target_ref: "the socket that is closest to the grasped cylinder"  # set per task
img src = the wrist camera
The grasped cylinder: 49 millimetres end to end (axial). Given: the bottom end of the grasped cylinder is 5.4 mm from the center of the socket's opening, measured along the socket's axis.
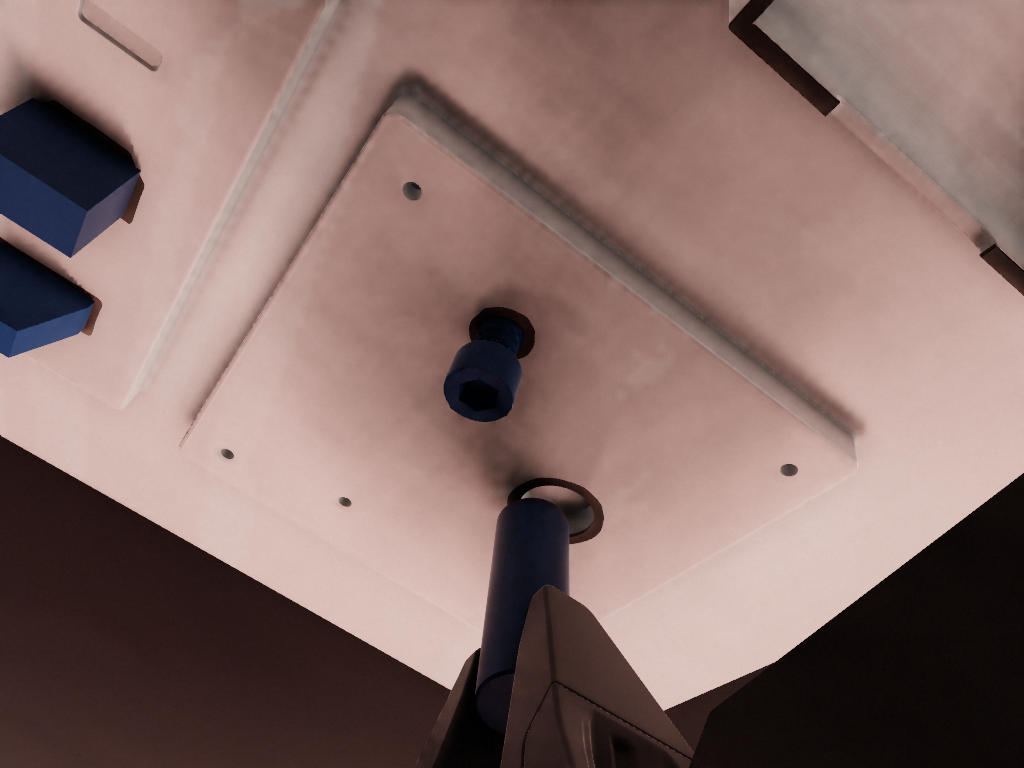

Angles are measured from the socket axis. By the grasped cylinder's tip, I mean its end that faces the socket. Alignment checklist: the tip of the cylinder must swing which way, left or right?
right
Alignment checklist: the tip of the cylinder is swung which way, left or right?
left
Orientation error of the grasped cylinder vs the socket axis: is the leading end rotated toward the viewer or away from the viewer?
away
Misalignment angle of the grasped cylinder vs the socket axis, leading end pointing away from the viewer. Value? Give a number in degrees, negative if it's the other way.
14
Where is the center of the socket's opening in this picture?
(556, 512)
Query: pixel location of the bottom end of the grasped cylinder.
(532, 526)
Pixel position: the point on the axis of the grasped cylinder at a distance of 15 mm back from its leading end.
(530, 571)
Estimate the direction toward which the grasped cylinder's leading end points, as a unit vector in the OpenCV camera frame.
[0.06, -0.45, 0.89]
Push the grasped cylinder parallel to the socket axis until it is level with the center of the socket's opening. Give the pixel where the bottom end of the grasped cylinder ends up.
(537, 508)
